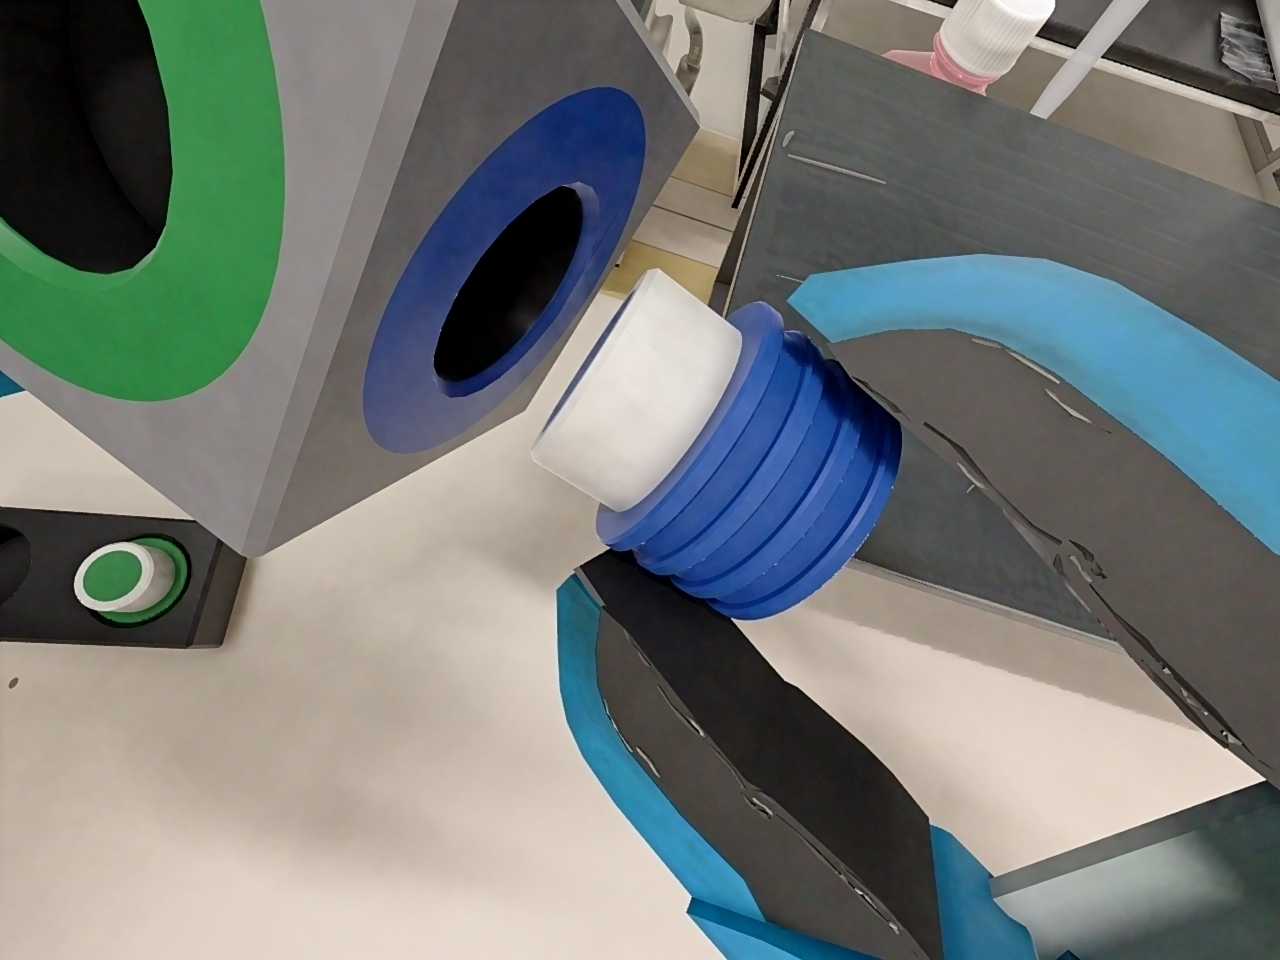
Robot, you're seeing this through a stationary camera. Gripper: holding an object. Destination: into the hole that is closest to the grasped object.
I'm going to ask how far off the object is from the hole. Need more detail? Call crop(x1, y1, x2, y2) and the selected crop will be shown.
crop(270, 20, 930, 680)
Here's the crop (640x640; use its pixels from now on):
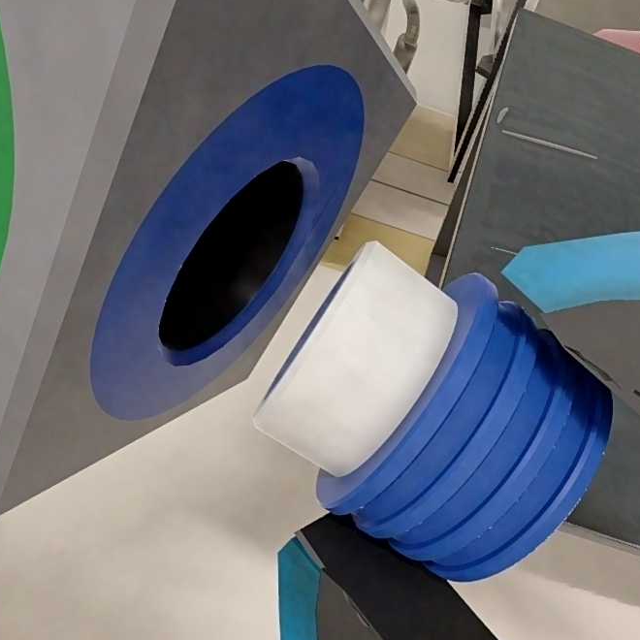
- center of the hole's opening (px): (244, 272)
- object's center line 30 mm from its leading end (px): (462, 438)
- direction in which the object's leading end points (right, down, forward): [-0.82, -0.52, -0.25]
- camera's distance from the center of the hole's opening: 8.0 cm
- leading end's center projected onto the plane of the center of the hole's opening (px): (234, 274)
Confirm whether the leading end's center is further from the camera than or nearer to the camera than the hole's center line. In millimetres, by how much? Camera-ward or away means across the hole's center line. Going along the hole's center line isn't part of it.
nearer, 2.8 mm
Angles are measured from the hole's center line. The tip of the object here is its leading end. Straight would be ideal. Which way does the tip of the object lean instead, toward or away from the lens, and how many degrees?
Toward the lens, 13.0°
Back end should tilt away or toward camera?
toward
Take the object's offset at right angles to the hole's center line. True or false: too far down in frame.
True
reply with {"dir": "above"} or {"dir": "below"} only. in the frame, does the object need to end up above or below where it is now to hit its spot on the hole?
{"dir": "above"}
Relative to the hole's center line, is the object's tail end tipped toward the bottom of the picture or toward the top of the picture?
up
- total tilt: 13.7°
